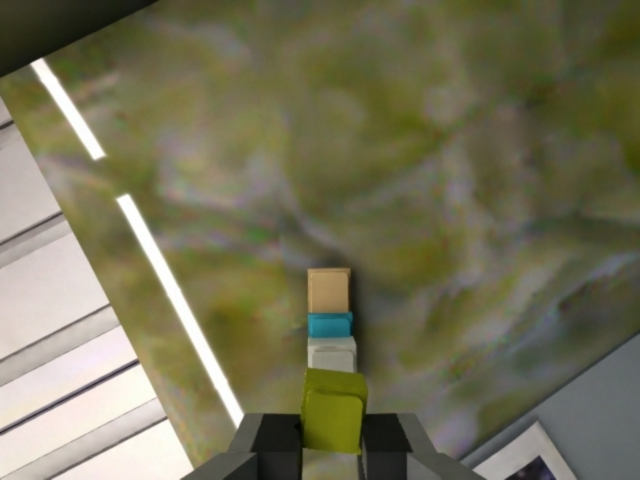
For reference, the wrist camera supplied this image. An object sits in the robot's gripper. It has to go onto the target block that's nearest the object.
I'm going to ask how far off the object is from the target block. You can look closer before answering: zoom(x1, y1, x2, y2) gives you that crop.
zoom(290, 280, 450, 440)
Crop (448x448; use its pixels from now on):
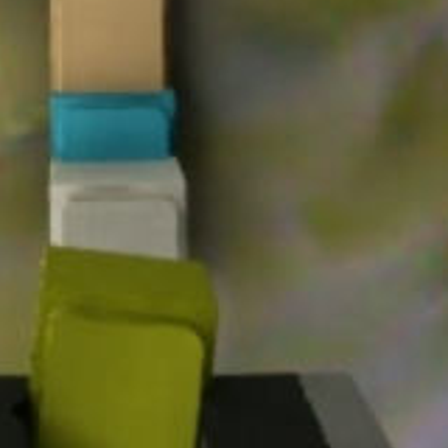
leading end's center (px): (116, 332)
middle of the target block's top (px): (120, 293)
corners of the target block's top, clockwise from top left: (58, 199), (179, 196), (182, 388), (61, 391)
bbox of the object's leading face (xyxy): [27, 243, 205, 423]
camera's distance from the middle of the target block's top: 10.7 cm
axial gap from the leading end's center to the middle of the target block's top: 13.0 mm
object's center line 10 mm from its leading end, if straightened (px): (121, 392)
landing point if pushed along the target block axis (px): (110, 273)
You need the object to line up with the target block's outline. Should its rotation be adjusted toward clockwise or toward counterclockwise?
It should be adjusted toward counterclockwise.
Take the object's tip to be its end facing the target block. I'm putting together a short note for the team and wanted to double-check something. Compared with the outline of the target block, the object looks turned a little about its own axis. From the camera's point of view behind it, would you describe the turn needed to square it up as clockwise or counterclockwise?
Counterclockwise
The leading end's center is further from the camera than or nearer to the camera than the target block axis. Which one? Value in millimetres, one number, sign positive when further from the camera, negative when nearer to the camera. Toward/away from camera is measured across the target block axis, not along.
-2.4
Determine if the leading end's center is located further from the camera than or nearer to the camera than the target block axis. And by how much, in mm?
nearer, 2.4 mm
